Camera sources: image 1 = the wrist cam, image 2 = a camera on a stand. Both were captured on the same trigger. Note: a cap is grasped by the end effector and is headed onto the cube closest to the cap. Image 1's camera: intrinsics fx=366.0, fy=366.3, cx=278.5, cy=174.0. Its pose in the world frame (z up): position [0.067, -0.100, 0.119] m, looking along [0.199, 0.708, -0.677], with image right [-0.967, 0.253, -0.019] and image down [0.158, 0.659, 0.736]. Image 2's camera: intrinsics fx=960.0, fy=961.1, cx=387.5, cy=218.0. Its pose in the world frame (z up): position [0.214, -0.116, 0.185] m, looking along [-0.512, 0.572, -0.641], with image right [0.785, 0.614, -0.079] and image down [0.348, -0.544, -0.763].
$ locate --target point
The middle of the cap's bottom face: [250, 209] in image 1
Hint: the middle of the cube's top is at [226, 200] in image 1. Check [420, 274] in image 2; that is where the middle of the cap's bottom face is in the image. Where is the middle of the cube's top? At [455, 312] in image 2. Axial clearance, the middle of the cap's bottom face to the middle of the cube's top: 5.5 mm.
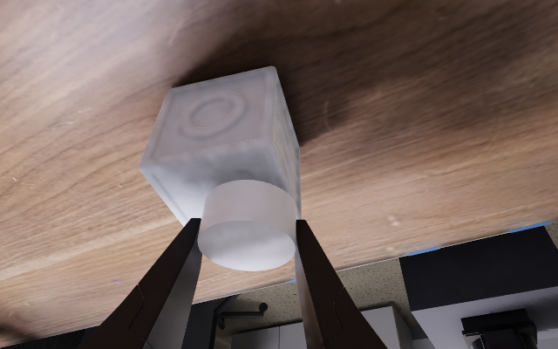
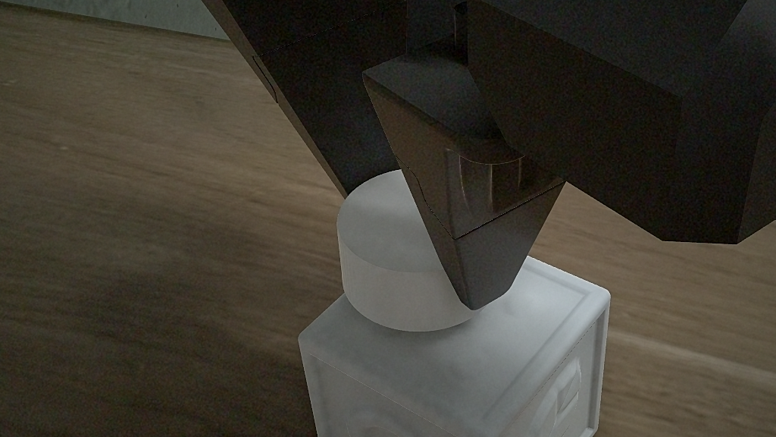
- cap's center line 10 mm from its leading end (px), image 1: [248, 230]
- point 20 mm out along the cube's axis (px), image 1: [220, 241]
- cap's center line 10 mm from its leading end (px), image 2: [419, 242]
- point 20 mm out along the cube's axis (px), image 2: [451, 248]
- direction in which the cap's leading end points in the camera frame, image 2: [0.05, 0.76, 0.64]
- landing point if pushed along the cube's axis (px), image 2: [422, 291]
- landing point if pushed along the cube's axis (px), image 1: [251, 198]
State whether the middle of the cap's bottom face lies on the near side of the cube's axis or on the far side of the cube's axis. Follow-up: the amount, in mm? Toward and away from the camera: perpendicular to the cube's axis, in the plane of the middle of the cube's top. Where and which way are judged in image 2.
7.7 mm to the far side
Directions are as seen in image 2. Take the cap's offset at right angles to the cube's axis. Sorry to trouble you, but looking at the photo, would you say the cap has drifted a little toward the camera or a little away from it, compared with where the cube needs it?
away
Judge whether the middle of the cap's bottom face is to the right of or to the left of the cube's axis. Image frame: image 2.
left
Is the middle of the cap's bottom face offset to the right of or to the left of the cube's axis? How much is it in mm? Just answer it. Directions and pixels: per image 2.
7.4 mm left
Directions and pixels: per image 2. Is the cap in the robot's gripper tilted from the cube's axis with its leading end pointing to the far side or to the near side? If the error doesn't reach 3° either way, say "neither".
neither
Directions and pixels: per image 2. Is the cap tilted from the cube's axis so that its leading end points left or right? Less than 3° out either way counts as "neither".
neither
